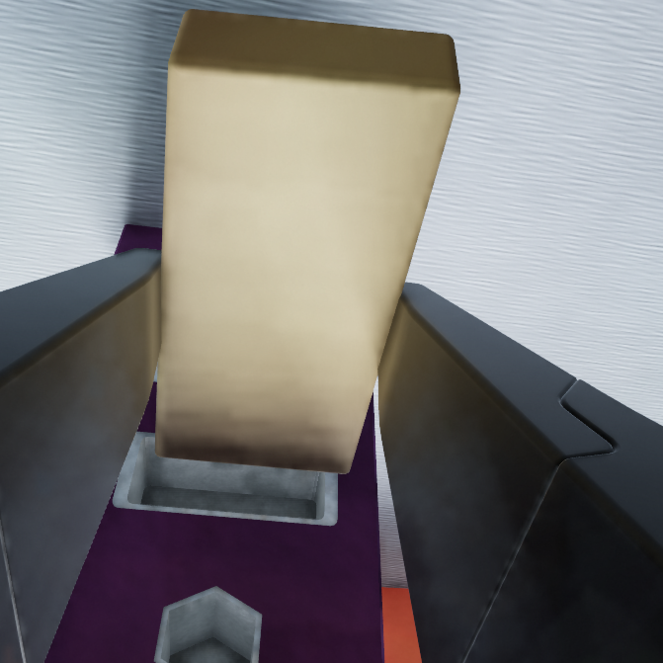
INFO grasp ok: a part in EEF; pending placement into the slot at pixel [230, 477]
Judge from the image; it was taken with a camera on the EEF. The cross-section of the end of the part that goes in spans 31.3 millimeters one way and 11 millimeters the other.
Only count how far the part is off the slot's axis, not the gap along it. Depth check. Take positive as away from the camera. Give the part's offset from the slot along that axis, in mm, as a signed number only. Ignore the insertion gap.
-12.1
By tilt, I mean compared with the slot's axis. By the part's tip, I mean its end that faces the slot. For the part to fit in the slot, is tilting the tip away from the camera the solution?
No
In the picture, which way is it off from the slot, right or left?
right
